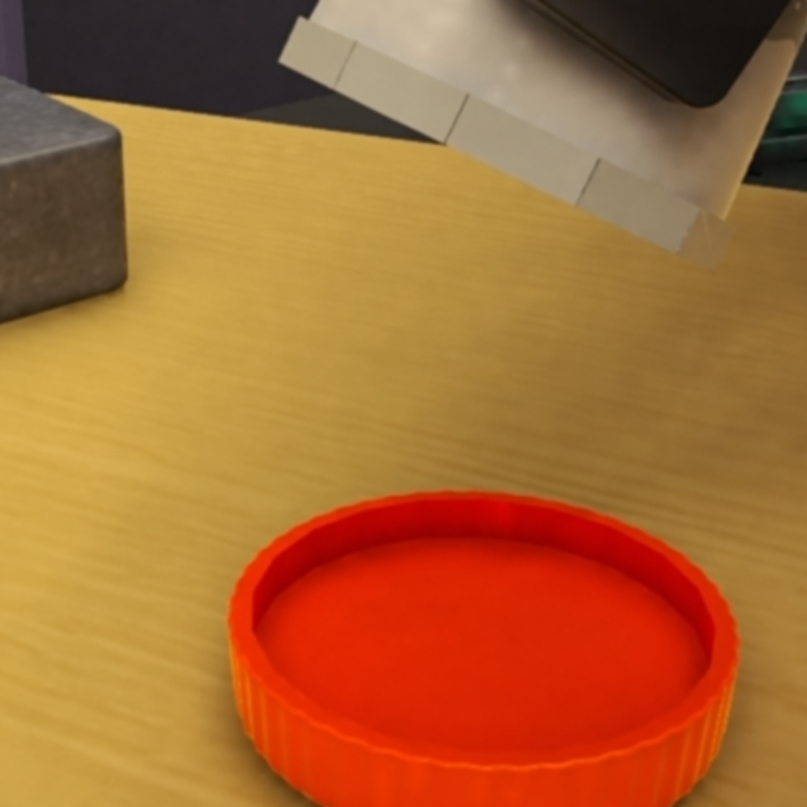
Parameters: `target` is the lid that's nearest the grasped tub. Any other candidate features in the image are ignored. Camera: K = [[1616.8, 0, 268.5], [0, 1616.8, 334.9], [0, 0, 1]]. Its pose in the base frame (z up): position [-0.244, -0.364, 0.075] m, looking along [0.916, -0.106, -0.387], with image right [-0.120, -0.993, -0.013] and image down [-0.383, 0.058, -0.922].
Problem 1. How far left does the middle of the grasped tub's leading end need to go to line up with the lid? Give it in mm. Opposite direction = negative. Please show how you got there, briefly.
Leading end at (491, 164), lid at (479, 609)
Gap along the axis ≈ 45.7 mm
Pushed straight in, it lands at (474, 579)
Its miss has a component of 6.5 px left
Scale that way ≈ 9.69 px/mm
Offset = 6.5 / 9.69 = 0.7 mm
=> -0.7
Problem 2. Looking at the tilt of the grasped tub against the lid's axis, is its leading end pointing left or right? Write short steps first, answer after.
Leading end at (491, 164)
10 mm back along its center line: (539, 67)
If it were straight, that would be at (496, 59)
The difference has a component of 44.3 px right
At about 10.85 px/mm, that's 44.3 / 10.85 = 4.1 mm
Its rear end leans asin(4.1 / 10) = 24° that way, so its leading end points left
=> left
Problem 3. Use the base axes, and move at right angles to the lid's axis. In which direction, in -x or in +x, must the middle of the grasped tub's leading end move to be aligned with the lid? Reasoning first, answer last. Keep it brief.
Move right ≈ 0.7 mm, along [-0.26, -0.97, 0.00]
Move away from the camera ≈ -5.7 mm, along [0.97, -0.26, 0.00]
x: 0.7 × -0.26 + -5.7 × 0.97 = -5.7 mm
=> -x
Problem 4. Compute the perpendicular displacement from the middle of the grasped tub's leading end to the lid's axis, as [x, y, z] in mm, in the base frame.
[-5.7, 0.8, 0.0]
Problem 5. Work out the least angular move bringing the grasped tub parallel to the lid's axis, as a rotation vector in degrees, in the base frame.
[-27, -8, 0]
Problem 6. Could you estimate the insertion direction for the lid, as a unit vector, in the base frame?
[0.00, 0.00, -1.00]
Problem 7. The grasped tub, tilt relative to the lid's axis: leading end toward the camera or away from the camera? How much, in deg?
16° toward
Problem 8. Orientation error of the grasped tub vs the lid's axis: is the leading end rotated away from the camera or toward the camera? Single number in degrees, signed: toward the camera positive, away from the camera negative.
16
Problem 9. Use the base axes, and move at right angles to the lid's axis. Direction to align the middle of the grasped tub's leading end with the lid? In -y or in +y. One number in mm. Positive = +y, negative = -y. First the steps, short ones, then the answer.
Move right ≈ 0.7 mm, along [-0.26, -0.97, 0.00]
Move away from the camera ≈ -5.7 mm, along [0.97, -0.26, 0.00]
y: 0.7 × -0.97 + -5.7 × -0.26 = 0.8 mm
=> 0.8
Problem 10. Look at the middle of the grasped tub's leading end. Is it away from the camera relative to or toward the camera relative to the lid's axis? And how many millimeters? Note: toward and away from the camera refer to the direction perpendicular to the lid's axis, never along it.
5.7 mm away
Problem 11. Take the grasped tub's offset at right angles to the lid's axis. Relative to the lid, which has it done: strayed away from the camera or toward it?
away
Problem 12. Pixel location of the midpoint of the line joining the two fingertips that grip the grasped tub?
(504, 39)
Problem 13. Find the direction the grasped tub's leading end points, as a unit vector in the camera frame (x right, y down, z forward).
[-0.43, 0.89, 0.17]
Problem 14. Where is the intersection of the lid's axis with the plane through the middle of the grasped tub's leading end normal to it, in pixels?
(498, 182)
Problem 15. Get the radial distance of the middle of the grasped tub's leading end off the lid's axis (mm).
5.8
